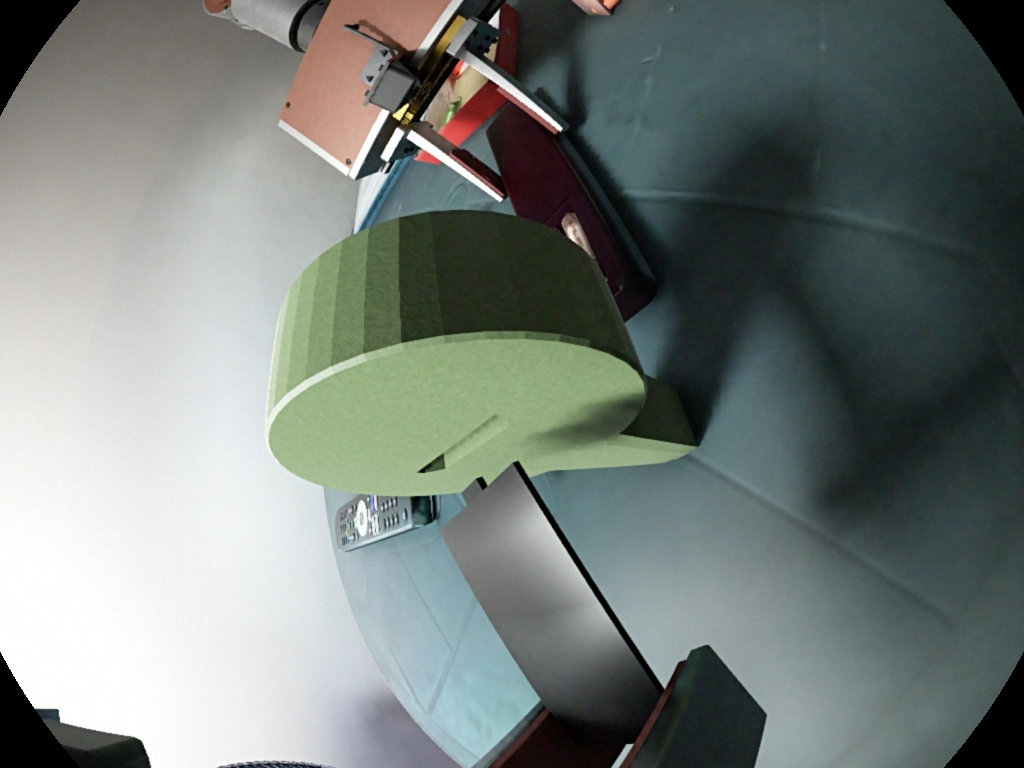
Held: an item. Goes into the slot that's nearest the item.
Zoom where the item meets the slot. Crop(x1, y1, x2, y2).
crop(220, 198, 790, 768)
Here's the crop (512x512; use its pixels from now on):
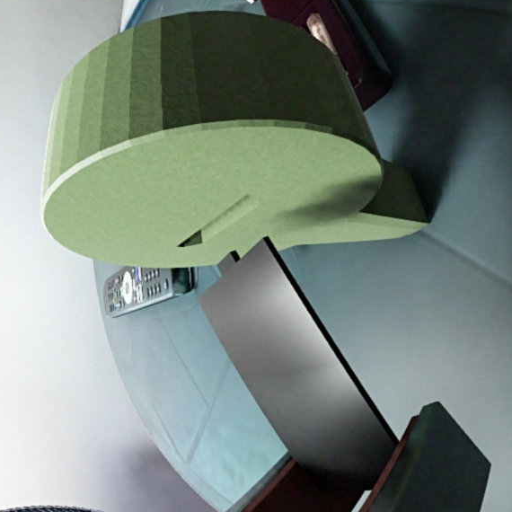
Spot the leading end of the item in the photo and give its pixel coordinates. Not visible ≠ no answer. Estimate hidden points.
x=225, y=257
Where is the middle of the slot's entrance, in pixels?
x=217, y=225
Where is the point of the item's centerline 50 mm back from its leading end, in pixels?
x=351, y=459
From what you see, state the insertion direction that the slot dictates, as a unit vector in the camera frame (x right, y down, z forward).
[-0.19, -0.87, 0.46]
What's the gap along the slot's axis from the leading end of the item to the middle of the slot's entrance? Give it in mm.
7.4 mm
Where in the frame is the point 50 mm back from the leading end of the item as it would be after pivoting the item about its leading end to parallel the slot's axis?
x=273, y=490
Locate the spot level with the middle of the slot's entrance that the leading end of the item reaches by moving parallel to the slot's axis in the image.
x=220, y=224
